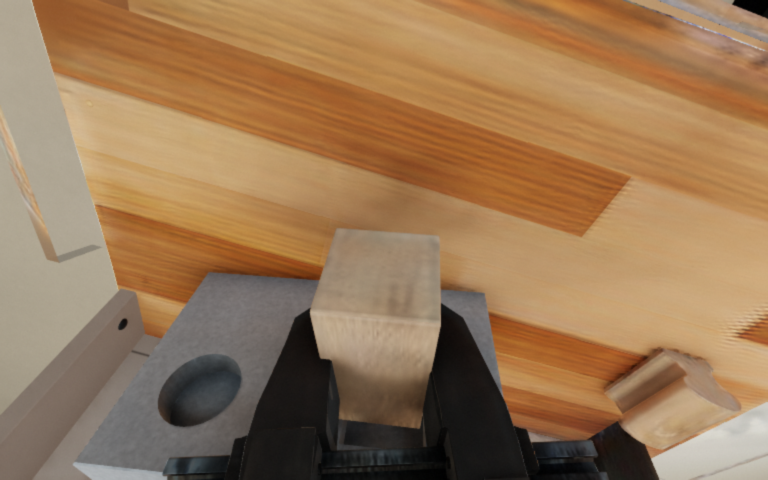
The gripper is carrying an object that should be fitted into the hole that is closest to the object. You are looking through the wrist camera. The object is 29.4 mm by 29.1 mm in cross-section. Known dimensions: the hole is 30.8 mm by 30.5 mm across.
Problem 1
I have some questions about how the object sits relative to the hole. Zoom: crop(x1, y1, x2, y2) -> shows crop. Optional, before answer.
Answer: crop(160, 90, 550, 480)
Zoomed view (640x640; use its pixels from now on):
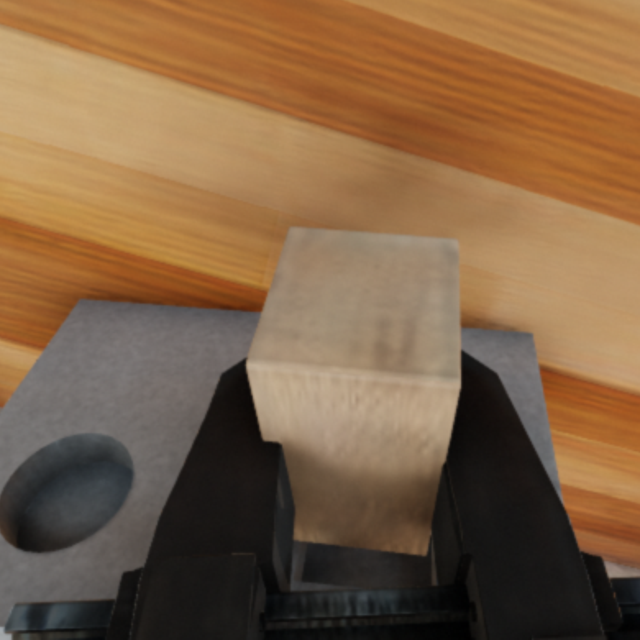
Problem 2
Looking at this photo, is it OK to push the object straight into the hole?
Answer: No. Tilt the object's rear end 5.1° to the far side, pivoting on its leading end. Shift the object 1.8 mm right and 2.0 mm to the near side. Then guide it straight in.
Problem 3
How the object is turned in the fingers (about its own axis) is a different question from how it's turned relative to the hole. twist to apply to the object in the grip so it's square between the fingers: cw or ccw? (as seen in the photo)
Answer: ccw
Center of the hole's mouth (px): (370,517)
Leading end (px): (363,479)
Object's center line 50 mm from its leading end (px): (363,339)
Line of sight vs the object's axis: 25.3°
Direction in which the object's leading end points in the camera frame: [-0.01, 0.73, 0.68]
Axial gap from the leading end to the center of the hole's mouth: 12.5 mm
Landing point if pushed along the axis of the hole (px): (362,508)
